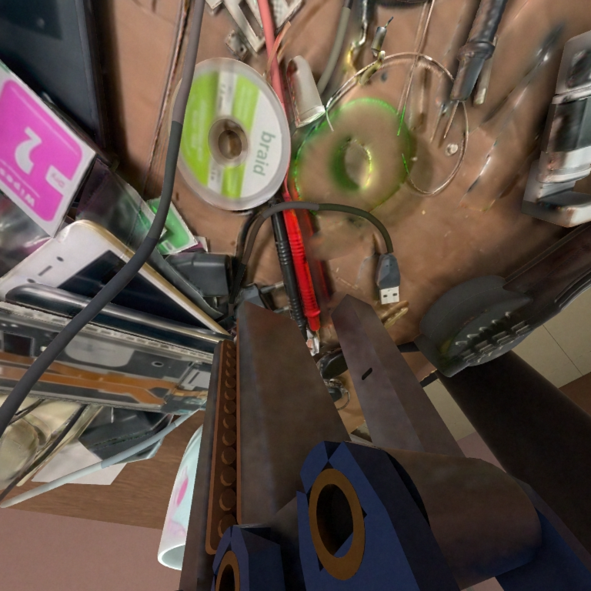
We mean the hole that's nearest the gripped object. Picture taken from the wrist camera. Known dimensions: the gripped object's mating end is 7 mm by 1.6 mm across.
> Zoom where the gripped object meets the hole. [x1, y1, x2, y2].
[300, 310, 420, 430]
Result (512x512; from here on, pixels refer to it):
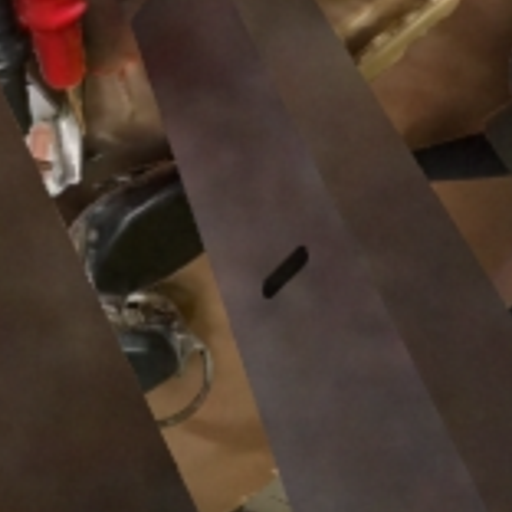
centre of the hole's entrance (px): (284,272)
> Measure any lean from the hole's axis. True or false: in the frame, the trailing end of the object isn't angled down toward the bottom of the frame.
False
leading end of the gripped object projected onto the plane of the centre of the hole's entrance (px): (302,277)
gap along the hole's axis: 33.6 mm
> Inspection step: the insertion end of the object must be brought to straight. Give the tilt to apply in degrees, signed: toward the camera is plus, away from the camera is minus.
10.6°
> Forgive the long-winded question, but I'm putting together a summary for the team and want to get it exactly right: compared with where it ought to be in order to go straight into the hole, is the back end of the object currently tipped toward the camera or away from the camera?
Toward
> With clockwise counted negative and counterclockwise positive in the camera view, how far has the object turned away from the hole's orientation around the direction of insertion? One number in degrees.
-9.2°
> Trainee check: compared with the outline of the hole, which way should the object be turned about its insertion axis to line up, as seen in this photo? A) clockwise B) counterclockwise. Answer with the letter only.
B
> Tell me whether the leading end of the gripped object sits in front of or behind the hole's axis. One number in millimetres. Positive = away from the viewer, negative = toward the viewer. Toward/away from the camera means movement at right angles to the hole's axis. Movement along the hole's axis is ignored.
-2.9
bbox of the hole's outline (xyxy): [262, 245, 308, 299]
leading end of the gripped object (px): (36,179)
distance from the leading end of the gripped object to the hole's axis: 2.9 mm
